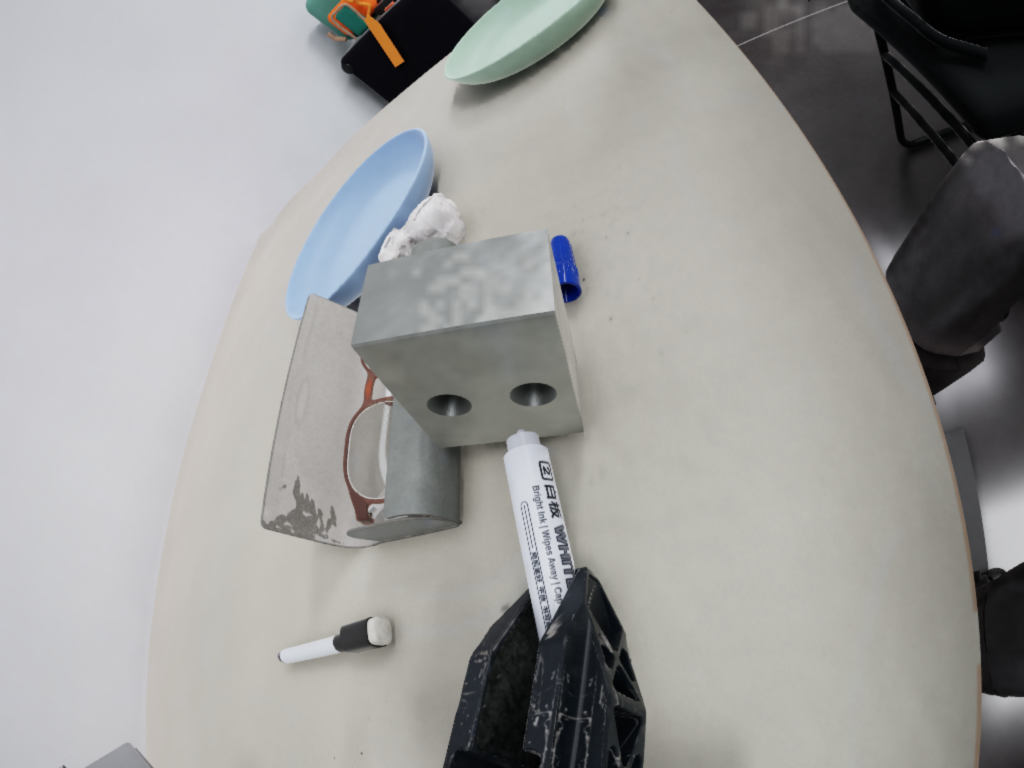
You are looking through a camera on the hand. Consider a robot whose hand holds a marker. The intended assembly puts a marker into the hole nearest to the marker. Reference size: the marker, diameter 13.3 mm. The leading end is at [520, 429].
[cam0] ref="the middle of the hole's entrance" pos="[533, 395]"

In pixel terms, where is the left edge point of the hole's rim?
[509, 395]
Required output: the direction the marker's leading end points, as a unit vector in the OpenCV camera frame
[-0.18, -0.84, 0.52]
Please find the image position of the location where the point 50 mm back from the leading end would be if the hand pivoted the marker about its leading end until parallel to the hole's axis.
[524, 595]
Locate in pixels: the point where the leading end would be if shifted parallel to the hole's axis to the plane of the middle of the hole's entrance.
[519, 396]
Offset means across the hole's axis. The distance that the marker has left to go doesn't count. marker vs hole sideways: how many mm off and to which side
4.3 mm, left
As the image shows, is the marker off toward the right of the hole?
No
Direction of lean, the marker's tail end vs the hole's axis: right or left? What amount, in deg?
right, 9.3°
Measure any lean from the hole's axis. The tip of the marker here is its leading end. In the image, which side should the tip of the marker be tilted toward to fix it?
Right
